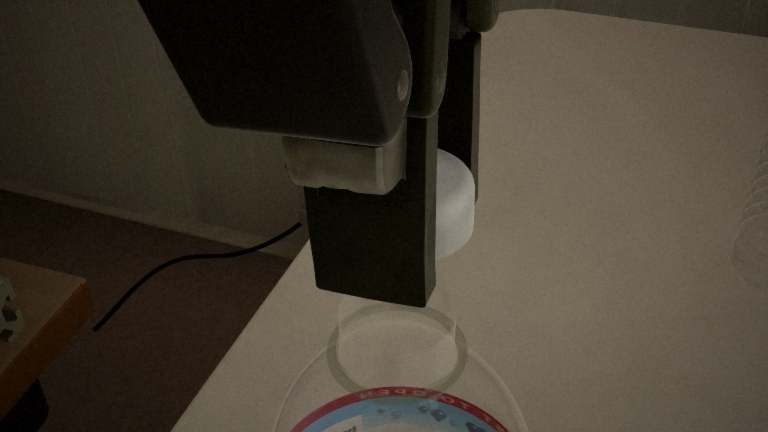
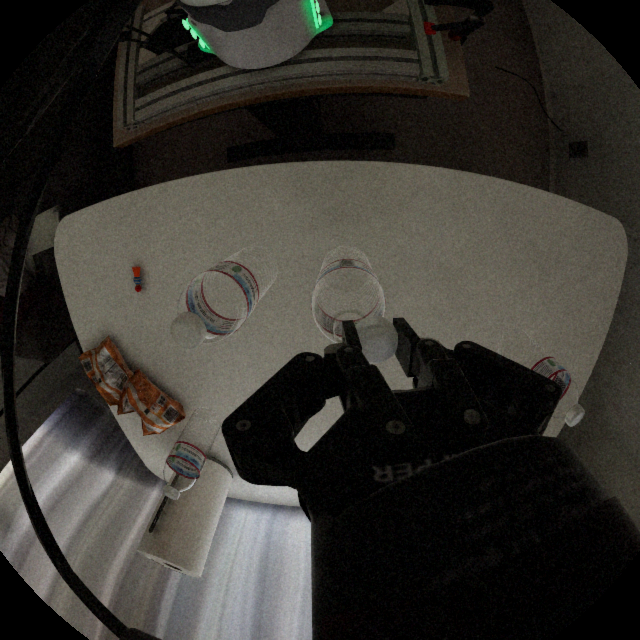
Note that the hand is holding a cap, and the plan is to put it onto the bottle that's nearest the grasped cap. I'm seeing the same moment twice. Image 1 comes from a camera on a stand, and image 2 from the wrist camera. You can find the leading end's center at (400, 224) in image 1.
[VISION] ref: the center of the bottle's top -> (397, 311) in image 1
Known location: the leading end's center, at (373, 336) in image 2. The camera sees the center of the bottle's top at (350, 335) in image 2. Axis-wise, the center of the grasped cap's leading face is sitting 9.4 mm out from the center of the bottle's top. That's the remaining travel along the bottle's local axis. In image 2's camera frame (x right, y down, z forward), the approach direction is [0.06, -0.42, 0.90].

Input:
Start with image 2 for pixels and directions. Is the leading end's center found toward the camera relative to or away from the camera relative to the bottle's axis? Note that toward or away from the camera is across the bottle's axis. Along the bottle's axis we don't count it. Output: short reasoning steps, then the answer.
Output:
Image 2: leading end at (373, 336), bottle at (350, 335)
Image 1: leading end at (400, 224), bottle at (397, 311)
Let g be the gap along the axis, d the offset away from image 2's camera, and s the offset to the right in image 2
s ≈ 14.7 mm
In image 2 it looks 1.8 mm out along the axis: 0.47 g + 0.88 d - 0.08 s = 1.8
In image 1 it looks 16.9 mm out along the axis: 0.73 g - 0.11 d + 0.68 s = 16.9
Solving: g = 9.2 mm, d = -1.5 mm
Final answer: toward
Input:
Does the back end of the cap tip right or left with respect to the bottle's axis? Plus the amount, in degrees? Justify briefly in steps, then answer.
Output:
Leading end at (373, 336)
10 mm back along its center line: (376, 344)
If it were straight, that would be at (375, 344)
The difference has a component of 1.3 px right
At about 1.67 px/mm, that's 1.3 / 1.67 = 0.8 mm
Its back end leans asin(0.8 / 10) = 5° that way, so its leading end points left
Final answer: 5° right
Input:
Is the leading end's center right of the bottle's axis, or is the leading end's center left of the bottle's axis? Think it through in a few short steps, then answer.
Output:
Leading end at (373, 336), bottle at (350, 335)
Gap along the axis ≈ 9.4 mm
Pushed straight on, it lands at (372, 329)
Its miss has a component of 22.2 px right
Scale that way ≈ 1.51 px/mm
Offset = 22.2 / 1.51 = 14.7 mm
Final answer: right
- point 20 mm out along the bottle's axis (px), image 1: (397, 227)
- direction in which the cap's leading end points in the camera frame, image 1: [-0.01, 0.84, 0.54]
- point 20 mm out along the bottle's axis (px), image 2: (351, 350)
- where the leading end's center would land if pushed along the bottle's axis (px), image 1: (400, 261)
